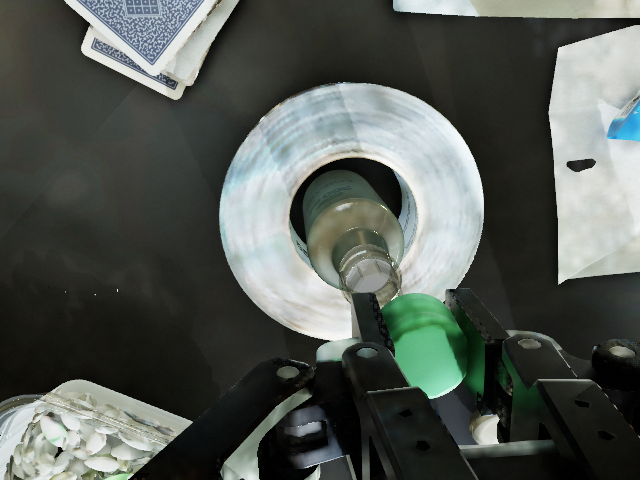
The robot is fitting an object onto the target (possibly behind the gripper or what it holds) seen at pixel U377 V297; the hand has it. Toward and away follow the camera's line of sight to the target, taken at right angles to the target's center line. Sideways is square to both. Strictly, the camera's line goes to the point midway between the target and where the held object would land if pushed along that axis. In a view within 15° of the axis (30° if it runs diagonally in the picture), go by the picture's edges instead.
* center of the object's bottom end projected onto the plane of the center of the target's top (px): (389, 284)

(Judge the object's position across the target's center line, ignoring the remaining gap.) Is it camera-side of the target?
Yes.

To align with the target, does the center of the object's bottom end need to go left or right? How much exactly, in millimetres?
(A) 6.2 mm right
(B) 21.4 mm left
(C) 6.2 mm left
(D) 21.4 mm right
C

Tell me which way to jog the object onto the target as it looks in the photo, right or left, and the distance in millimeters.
Left, 6.2 millimeters
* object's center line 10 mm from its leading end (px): (419, 346)

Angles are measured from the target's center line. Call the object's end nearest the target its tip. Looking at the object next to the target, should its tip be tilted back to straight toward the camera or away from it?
Its tip should be tilted back away from the camera.

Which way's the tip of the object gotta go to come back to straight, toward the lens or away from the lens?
Away
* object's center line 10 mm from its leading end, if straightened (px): (420, 345)
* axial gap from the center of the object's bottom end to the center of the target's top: 38.6 mm
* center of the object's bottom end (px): (412, 329)
